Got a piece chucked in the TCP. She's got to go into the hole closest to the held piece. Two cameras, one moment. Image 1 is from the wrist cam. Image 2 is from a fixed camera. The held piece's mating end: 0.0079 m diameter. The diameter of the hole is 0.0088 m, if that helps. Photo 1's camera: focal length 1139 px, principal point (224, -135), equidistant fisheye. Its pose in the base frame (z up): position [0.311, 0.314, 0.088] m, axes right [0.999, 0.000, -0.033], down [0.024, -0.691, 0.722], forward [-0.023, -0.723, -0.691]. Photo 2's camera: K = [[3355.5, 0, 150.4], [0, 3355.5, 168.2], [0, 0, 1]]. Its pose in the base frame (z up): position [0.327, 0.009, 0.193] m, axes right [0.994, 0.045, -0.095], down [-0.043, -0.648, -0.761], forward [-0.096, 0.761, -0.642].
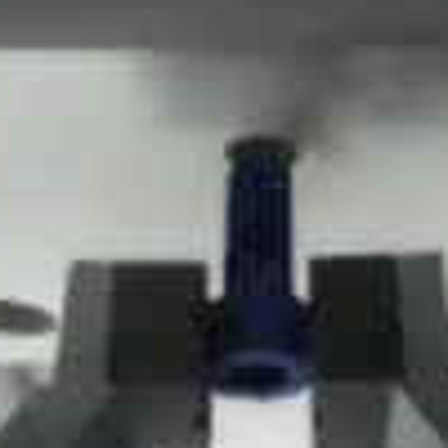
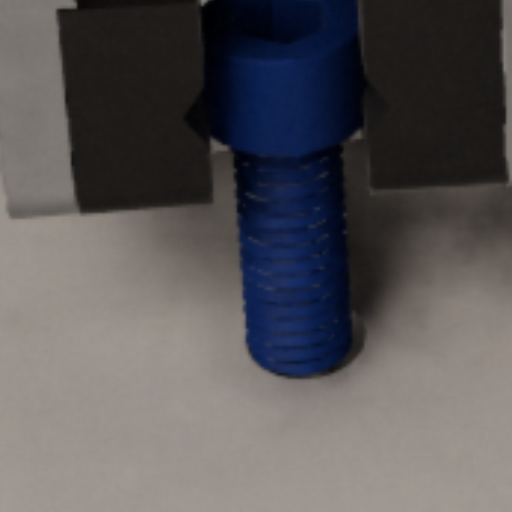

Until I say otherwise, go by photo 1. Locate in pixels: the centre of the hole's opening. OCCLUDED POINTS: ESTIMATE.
(262, 154)
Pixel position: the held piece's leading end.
(258, 175)
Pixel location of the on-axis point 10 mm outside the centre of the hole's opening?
(261, 228)
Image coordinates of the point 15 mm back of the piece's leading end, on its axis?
(258, 278)
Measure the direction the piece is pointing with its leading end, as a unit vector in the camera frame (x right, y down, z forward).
[0.02, -0.60, 0.80]
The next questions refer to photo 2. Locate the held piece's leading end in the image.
(299, 344)
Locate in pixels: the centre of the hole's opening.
(305, 336)
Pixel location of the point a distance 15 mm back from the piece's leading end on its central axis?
(288, 172)
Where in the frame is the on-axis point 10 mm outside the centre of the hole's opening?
(296, 237)
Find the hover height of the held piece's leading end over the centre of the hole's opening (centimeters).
0.2
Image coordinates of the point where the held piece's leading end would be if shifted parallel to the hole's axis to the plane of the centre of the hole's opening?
(301, 359)
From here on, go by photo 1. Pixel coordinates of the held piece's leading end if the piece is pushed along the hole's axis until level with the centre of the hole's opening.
(259, 164)
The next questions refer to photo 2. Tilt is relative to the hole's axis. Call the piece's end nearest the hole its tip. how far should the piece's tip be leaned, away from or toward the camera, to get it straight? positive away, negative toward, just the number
+9°
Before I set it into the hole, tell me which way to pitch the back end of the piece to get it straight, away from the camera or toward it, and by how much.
Toward the camera by 9°
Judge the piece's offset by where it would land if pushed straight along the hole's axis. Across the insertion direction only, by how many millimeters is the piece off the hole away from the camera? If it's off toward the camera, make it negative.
-2 mm
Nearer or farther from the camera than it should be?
nearer
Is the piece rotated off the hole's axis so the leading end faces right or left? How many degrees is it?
1 degree left
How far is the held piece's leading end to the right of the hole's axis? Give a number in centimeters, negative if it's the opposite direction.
-0.1
